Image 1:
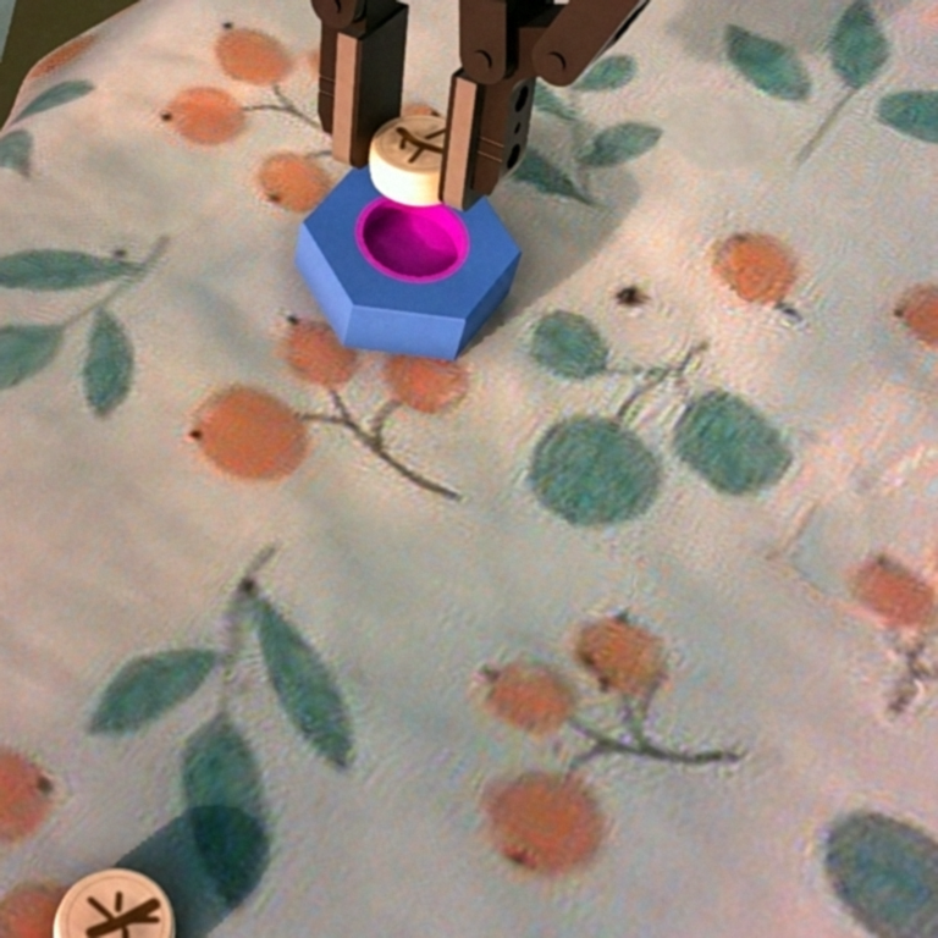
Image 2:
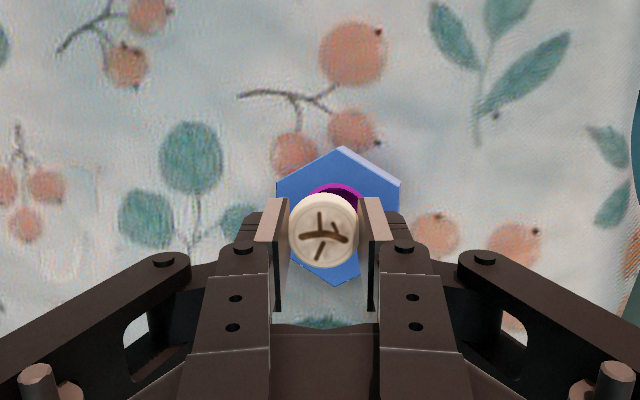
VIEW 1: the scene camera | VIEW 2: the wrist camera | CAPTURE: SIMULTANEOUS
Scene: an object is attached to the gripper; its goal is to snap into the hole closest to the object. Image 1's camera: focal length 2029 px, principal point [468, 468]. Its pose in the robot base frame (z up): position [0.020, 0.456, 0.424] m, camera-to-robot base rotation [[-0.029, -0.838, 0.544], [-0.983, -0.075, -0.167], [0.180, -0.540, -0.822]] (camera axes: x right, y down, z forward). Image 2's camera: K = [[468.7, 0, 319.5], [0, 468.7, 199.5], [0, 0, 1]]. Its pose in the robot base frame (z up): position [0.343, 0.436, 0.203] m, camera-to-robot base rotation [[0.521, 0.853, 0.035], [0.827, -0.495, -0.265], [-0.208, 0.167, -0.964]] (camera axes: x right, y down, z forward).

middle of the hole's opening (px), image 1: [412, 236]
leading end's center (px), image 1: [420, 175]
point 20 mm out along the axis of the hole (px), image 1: [425, 186]
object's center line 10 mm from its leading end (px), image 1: [421, 143]
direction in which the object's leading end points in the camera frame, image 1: [-0.05, 0.68, 0.73]
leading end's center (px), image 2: [323, 225]
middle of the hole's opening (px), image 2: [335, 219]
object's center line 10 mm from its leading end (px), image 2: [323, 234]
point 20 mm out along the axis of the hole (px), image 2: [325, 230]
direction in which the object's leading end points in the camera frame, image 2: [0.01, -0.25, 0.97]
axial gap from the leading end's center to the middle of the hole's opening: 2.68 cm
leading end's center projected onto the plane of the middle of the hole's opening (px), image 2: [336, 211]
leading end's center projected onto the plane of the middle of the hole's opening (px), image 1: [403, 243]

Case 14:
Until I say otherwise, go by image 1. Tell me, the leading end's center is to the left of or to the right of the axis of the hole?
left

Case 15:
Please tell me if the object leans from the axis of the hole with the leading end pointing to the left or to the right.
right

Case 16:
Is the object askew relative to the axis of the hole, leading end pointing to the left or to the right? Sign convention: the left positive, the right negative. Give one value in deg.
-8.9

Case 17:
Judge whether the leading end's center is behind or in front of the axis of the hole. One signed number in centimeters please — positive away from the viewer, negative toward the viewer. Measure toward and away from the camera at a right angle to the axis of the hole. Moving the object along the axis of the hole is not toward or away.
-0.30

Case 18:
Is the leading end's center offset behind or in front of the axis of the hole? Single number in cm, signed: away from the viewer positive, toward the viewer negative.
-0.30

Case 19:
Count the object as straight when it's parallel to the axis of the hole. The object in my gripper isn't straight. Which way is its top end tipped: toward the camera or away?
Away from the camera.

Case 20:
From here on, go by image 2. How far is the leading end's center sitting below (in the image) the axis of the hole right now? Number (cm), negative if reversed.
-0.35
